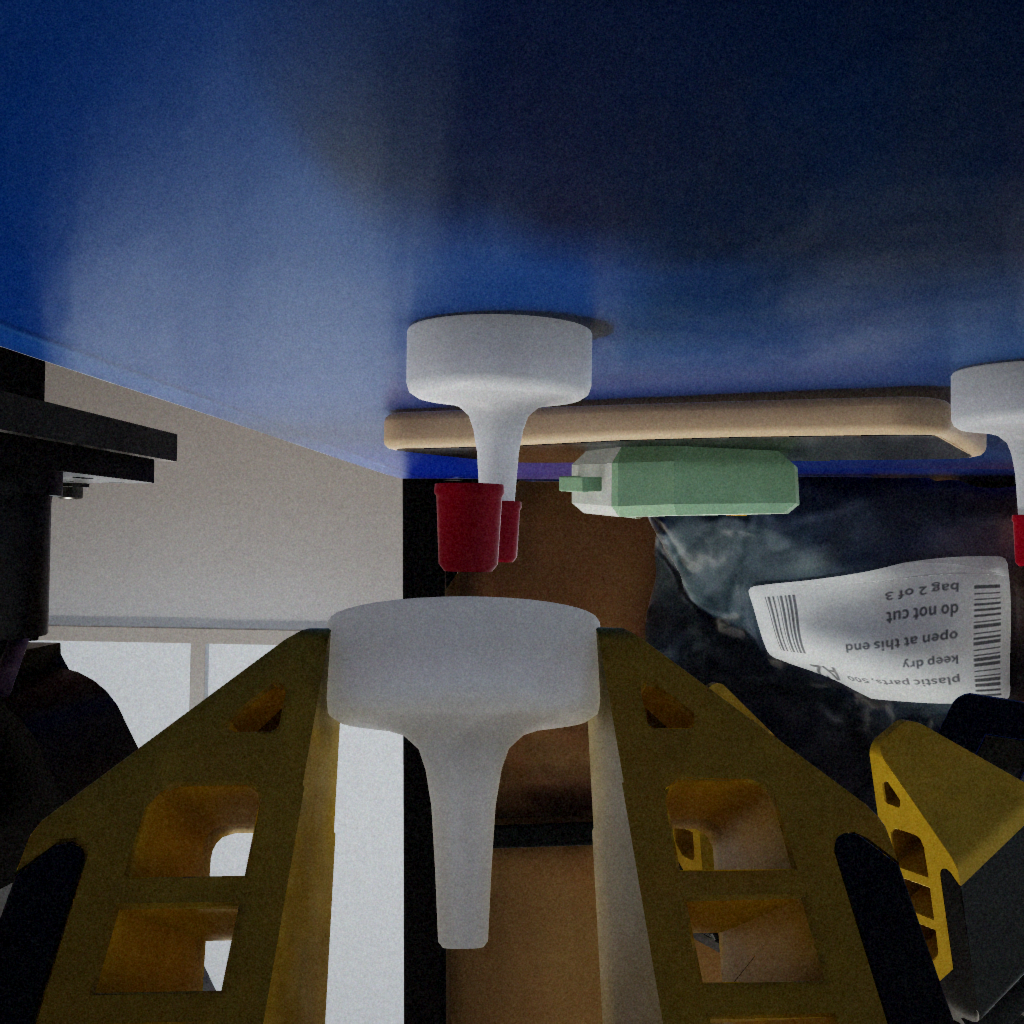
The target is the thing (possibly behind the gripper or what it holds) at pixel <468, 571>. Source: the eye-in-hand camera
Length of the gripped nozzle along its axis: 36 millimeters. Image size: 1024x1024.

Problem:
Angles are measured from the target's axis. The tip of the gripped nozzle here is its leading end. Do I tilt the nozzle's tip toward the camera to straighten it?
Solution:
Yes.
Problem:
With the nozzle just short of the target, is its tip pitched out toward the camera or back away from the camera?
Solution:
Back away from the camera
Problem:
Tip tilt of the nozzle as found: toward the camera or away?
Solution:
As found, the tip is tilted 15° away from the camera.
